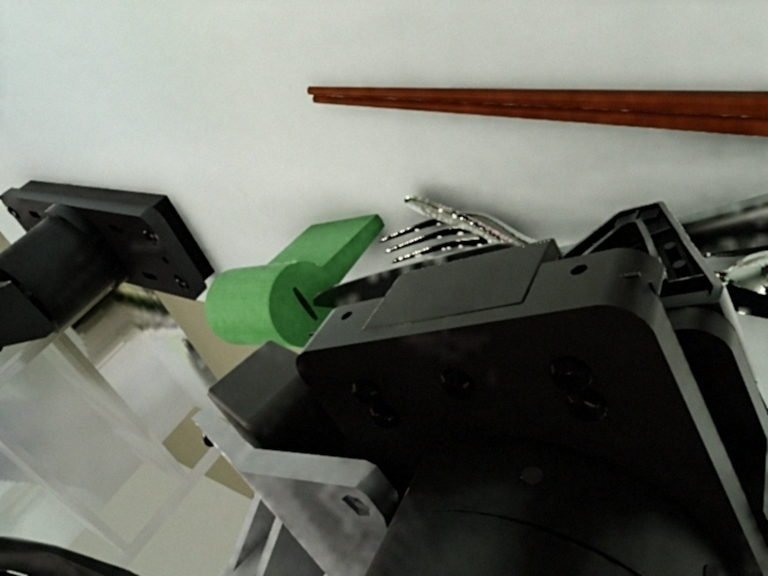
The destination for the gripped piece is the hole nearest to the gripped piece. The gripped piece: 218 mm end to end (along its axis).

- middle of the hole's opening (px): (305, 304)
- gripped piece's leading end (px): (313, 303)
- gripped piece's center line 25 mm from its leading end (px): (356, 294)
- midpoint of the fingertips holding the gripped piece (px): (648, 240)
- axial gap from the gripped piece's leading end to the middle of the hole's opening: 3 mm
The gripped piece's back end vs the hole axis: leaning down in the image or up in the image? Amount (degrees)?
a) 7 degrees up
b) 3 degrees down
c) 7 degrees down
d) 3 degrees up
a
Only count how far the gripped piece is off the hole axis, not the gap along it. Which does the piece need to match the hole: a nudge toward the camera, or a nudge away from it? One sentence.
It needs a nudge toward the camera.
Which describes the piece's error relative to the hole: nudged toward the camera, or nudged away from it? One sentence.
It's nudged away from the camera.
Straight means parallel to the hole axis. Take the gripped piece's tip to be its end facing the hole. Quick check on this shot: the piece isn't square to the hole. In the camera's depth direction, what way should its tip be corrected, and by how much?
Away from the camera, 6°
